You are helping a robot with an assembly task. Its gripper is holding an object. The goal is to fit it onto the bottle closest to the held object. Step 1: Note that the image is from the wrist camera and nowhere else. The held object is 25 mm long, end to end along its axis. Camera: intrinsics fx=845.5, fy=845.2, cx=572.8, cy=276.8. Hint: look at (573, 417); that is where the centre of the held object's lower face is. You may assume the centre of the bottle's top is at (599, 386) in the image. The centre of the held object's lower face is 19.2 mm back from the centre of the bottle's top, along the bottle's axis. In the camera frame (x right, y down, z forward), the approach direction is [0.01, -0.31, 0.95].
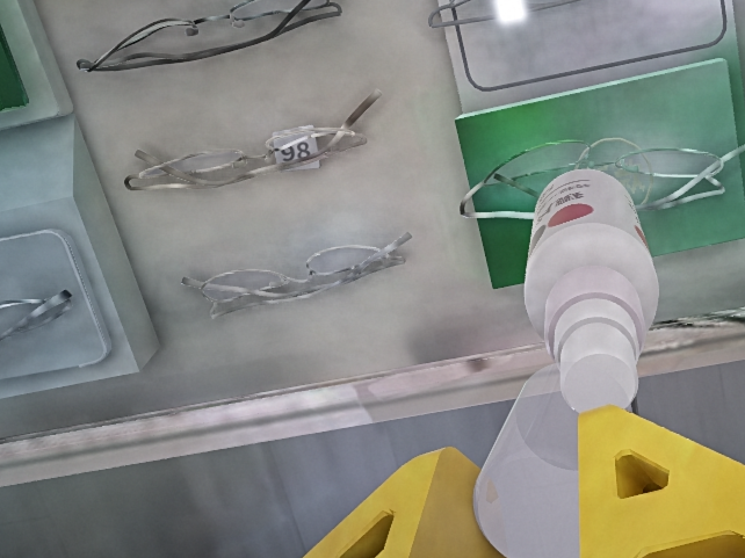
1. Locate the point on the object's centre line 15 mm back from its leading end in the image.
(555, 469)
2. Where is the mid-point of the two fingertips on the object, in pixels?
(528, 447)
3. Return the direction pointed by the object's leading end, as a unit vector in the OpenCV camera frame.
[0.15, -0.27, 0.95]
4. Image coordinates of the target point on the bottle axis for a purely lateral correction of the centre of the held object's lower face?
(602, 446)
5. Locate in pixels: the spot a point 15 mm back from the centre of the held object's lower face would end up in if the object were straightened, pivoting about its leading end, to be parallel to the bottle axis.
(572, 475)
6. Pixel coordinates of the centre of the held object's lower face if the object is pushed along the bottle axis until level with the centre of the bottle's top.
(574, 360)
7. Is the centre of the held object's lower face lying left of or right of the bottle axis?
Left
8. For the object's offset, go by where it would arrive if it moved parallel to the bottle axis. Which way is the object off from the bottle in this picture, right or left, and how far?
Left, 3.8 mm
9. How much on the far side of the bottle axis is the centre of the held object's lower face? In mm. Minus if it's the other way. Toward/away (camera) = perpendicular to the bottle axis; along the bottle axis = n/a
-4.6
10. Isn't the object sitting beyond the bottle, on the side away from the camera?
No
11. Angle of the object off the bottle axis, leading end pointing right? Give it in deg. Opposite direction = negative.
+8
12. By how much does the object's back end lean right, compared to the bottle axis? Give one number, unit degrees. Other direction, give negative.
-8
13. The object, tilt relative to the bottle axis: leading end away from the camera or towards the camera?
Away
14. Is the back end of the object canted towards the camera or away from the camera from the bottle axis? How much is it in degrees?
3° towards
